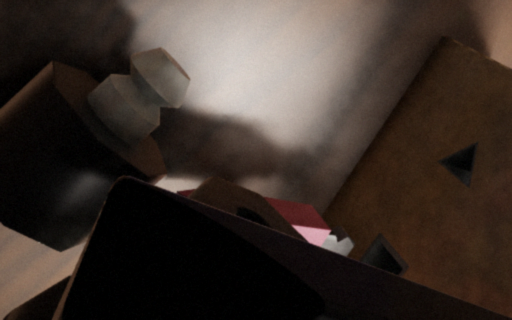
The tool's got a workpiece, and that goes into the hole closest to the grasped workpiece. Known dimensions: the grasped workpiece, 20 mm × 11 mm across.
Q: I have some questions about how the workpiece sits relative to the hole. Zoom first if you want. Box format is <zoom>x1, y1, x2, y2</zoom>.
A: <zoom>290, 120, 490, 320</zoom>
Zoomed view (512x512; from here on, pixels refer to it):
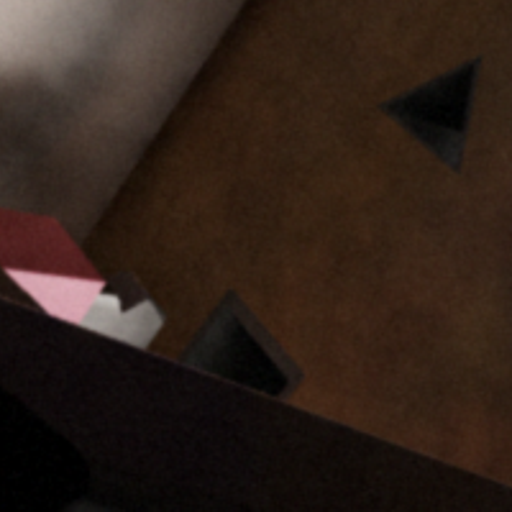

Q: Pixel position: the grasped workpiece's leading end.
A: (138,330)

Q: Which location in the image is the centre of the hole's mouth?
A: (206,406)

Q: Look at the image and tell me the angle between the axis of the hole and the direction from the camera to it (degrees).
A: 41 degrees

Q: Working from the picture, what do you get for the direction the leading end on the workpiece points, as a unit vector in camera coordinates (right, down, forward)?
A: [0.81, 0.19, 0.56]

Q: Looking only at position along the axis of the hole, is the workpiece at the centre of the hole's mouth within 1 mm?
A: no

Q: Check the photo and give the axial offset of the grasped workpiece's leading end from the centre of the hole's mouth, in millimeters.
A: 12.6 mm

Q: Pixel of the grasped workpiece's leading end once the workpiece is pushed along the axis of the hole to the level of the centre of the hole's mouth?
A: (210,339)

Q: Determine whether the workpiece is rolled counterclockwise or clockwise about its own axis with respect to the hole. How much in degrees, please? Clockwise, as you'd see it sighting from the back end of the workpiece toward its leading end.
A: counterclockwise, 2 degrees

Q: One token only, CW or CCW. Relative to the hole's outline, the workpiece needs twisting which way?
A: CW
